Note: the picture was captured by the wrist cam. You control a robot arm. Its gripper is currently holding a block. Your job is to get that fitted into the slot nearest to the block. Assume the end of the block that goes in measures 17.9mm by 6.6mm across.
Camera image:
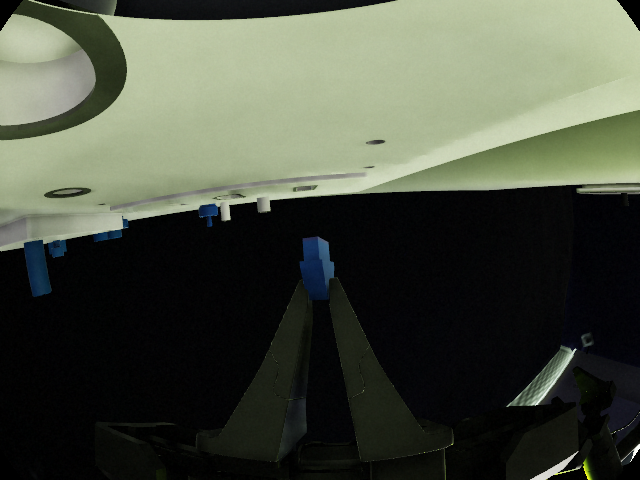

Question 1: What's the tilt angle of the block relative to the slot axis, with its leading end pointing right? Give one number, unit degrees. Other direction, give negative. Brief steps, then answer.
Leading end at [316, 240]
20 mm back along its center line: [319, 285]
If it were straight, that would be at [320, 284]
The difference has a component of 1.1 px left
At about 2.26 px/mm, that's 1.1 / 2.26 = 0.5 mm
Its rear end leans asin(0.5 / 20) = 1° that way, so its leading end points right
Answer: 1
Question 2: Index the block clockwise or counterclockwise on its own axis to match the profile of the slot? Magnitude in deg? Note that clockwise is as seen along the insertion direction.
clockwise, 21°
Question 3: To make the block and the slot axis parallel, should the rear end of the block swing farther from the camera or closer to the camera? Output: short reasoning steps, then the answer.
If it were straight, the block would be seen about 96° from end-on
It's seen about 81° from end-on
Its rear end leans 96 - 81 = 15° closer to the camera, so its leading end points farther from the camera
Answer: farther
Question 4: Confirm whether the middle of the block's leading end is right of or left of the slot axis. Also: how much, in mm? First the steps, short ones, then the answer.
Leading end at [316, 240], slot at [304, 188]
Gap along the axis ≈ 24.2 mm
Pushed straight in, it lands at [310, 185]
Its miss has a component of 6.2 px right
Scale that way ≈ 2.17 px/mm
Offset = 6.2 / 2.17 = 2.9 mm
Answer: right, 2.9 mm
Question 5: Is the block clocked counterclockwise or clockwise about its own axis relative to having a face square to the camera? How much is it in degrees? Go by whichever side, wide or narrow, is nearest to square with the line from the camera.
counterclockwise, 16°
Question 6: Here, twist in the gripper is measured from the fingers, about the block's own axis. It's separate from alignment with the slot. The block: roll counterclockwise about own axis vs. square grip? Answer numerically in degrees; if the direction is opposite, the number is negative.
12
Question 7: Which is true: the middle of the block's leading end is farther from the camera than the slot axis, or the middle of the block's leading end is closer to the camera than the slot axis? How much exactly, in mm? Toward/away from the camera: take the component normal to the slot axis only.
Unclear from this view: probably between 27.0 mm closer and 6.0 mm closer. A closer look or another angle would help.
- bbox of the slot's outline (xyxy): [296, 185, 314, 191]
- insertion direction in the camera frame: [-0.10, -0.99, -0.10]
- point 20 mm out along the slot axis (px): [308, 229]
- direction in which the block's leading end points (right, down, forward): [-0.08, -0.98, 0.16]
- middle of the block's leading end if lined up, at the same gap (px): [309, 238]
